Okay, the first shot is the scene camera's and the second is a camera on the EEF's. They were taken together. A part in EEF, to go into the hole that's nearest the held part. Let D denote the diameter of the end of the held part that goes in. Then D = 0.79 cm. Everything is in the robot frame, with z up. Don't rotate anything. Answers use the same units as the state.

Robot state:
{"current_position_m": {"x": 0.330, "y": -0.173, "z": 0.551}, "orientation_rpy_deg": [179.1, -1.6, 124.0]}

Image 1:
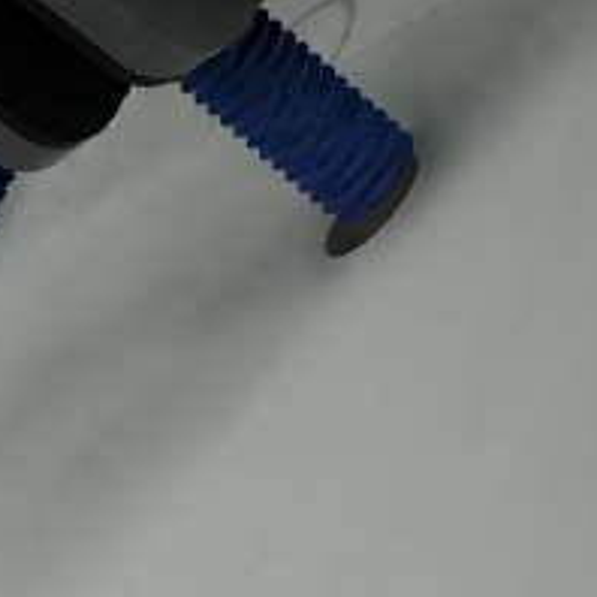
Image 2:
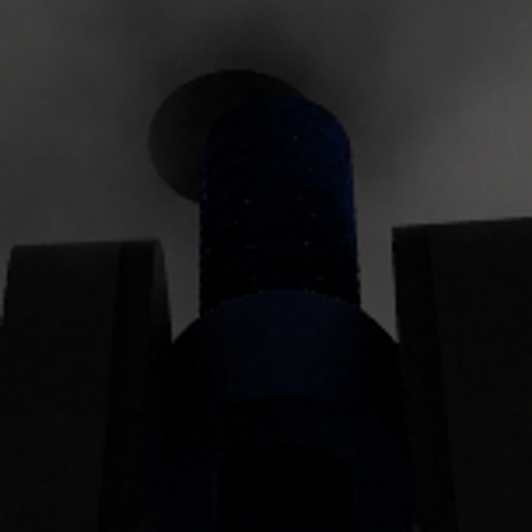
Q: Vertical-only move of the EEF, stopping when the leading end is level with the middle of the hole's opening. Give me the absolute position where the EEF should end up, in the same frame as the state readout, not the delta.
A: {"x": 0.330, "y": -0.173, "z": 0.549}

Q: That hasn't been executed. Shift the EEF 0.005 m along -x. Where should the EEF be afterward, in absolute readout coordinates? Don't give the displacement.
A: {"x": 0.325, "y": -0.173, "z": 0.551}
